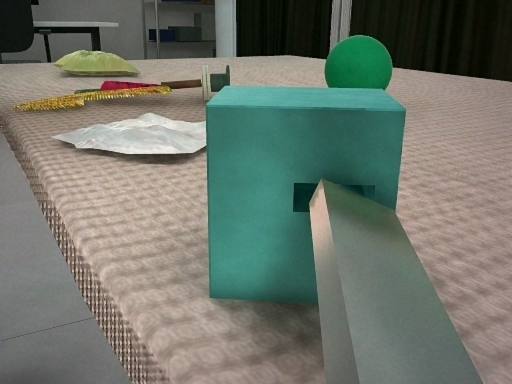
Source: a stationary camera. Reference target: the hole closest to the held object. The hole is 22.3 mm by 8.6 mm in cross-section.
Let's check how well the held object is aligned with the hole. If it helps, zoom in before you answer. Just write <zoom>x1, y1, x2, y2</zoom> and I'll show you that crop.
<zoom>250, 120, 480, 350</zoom>
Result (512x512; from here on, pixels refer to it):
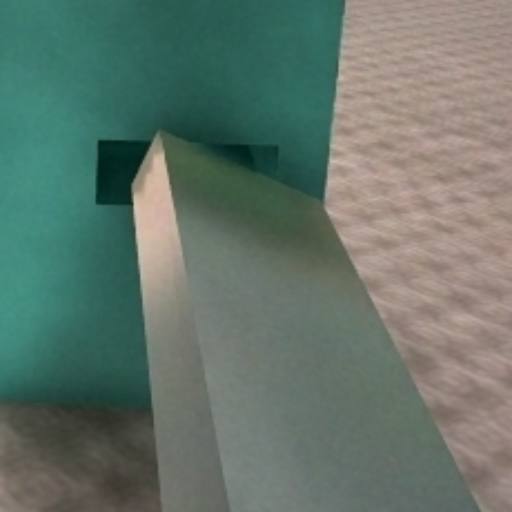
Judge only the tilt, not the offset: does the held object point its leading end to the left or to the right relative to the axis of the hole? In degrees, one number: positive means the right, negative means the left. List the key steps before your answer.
Leading end at (225, 192)
50 mm back along its center line: (293, 409)
If it were straight, that would be at (288, 407)
The difference has a component of 3.8 px to the right
At about 12.68 px/mm, that's 3.8 / 12.68 = 0.3 mm
Its tail end leans asin(0.3 / 50) = 0° that way
So: 0
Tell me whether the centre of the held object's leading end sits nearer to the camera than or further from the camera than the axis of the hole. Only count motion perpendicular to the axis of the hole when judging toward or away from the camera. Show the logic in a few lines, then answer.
Leading end at (225, 192), hole at (186, 175)
Gap along the axis ≈ 4.2 mm
Pushed straight in, it lands at (222, 180)
Its miss has a component of 13.6 px further from the camera
Scale that way ≈ 7.55 px/mm
Offset = 13.6 / 7.55 = 1.8 mm
So: Further
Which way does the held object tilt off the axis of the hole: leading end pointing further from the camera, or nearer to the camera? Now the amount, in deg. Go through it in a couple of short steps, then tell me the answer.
If it were straight, the held object would be seen about 21° from end-on
It's seen about 21° from end-on
Its tail end leans 21 - 21 = 0°
So: 0 degrees
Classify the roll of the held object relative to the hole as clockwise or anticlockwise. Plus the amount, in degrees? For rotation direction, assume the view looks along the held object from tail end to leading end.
23 degrees clockwise
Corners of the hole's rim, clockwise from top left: (97, 139), (279, 145), (273, 210), (95, 204)
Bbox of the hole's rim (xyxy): [95, 139, 279, 210]
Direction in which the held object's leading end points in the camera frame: [0.07, -0.32, 0.94]
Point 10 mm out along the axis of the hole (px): (191, 203)
